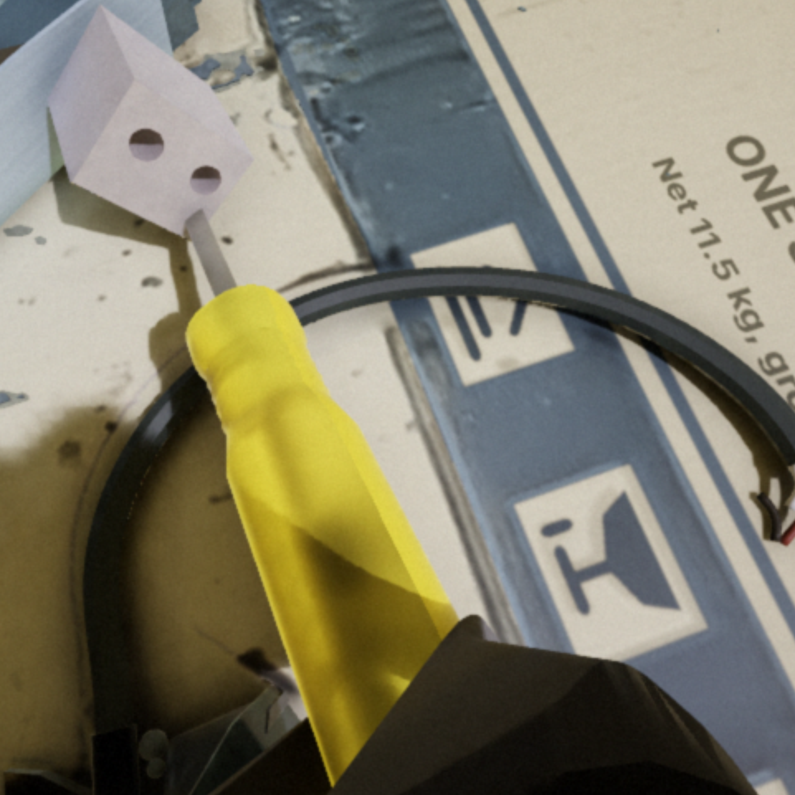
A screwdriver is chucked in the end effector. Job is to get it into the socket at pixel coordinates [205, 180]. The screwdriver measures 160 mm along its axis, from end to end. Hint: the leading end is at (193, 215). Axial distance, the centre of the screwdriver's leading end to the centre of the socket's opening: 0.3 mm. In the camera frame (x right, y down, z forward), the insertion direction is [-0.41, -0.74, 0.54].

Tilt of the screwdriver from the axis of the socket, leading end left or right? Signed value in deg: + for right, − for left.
1
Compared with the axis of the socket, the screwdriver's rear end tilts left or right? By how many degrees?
Left, 1°
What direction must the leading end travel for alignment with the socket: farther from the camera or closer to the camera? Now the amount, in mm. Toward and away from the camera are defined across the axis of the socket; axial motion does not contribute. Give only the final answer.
Closer, 8 mm
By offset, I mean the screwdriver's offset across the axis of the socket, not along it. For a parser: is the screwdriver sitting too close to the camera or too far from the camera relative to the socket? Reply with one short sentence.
It is too far from the camera.
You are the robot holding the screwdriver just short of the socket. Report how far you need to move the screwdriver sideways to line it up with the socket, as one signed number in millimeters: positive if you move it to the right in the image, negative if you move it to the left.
+7 mm
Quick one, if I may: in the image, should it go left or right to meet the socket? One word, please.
right
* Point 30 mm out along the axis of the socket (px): (239, 246)
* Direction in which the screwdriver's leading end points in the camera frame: [-0.39, -0.74, 0.55]
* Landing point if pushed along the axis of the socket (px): (193, 214)
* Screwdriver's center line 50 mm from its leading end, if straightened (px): (248, 335)
